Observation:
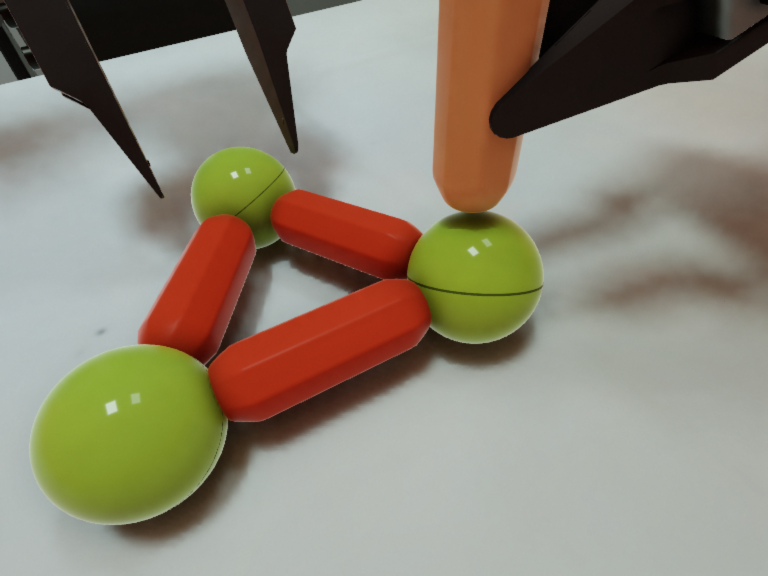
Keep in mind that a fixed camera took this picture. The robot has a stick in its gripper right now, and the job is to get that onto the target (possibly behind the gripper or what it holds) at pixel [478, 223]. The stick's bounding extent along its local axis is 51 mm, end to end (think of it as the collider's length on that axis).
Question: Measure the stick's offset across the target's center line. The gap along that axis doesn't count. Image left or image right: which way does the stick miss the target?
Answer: Image left
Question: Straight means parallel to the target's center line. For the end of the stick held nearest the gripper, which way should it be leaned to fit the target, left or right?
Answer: left
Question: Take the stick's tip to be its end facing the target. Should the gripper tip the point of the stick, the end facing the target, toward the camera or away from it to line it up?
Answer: Away from it
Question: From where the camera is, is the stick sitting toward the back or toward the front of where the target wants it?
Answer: back
